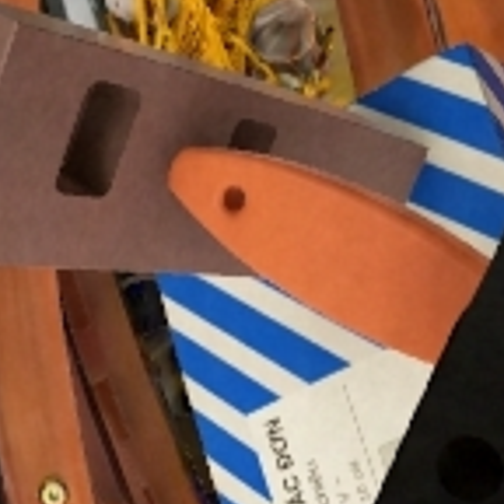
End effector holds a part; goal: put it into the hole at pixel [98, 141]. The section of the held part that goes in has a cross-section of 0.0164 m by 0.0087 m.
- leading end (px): (179, 164)
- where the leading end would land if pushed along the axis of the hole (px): (171, 159)
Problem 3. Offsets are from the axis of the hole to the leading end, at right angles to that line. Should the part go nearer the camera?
Yes
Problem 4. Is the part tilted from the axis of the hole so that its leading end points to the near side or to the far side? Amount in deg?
near side, 15 degrees
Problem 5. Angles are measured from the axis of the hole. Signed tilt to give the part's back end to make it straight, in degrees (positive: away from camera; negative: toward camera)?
-15°
